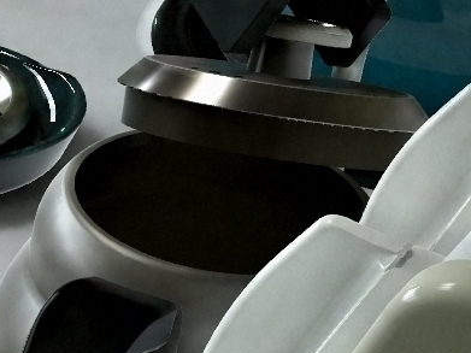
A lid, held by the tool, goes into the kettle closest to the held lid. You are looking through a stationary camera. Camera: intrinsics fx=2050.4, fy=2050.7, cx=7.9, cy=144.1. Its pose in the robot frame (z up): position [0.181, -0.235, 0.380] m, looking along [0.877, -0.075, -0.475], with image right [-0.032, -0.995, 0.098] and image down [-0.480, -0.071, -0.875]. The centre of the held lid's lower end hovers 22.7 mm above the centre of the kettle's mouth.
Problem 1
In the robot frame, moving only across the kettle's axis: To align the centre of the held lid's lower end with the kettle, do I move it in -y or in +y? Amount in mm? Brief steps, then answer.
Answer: Move right ≈ -10.0 mm, along [-0.21, -0.98, 0.00]
Move away from the camera ≈ 6.7 mm, along [0.98, -0.21, 0.00]
y: -10.0 × -0.98 + 6.7 × -0.21 = 8.4 mm
Final answer: 8.4 mm +y

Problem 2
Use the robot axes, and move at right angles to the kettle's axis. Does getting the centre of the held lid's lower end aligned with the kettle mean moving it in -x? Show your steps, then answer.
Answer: Move right ≈ -10.0 mm, along [-0.21, -0.98, 0.00]
Move away from the camera ≈ 6.7 mm, along [0.98, -0.21, 0.00]
x: -10.0 × -0.21 + 6.7 × 0.98 = 8.7 mm
Final answer: no

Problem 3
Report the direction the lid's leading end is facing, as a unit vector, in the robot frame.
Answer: [-0.37, 0.06, -0.93]

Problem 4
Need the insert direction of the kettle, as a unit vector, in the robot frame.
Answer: [0.00, 0.00, -1.00]

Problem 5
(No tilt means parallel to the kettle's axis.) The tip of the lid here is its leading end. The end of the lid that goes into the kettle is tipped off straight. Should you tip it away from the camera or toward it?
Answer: away

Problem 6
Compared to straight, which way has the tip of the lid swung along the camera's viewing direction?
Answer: Toward the camera

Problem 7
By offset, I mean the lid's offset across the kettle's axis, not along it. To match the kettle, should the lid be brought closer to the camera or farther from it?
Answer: Farther

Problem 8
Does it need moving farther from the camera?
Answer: Yes.

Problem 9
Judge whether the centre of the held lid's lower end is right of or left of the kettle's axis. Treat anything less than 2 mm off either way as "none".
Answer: right

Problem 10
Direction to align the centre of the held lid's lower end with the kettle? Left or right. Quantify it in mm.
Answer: 10.0 mm left

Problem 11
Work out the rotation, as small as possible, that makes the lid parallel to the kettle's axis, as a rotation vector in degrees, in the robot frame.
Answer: [-4, -22, 0]

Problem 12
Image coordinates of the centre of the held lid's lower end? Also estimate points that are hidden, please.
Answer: [268, 142]

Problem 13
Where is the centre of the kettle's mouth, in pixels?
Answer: [219, 198]

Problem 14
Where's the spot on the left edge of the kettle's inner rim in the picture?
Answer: [74, 173]

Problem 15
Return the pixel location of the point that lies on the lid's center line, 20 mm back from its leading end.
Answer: [280, 66]

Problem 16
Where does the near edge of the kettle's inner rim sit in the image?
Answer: [205, 274]

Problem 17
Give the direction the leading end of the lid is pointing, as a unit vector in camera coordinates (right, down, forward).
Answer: [-0.14, 0.98, 0.11]

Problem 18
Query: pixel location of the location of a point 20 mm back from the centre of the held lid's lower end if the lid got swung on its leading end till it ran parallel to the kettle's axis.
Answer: [280, 74]

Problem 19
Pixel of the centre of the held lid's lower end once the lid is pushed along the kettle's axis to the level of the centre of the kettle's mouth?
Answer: [254, 217]

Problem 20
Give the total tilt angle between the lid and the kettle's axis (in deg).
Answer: 22
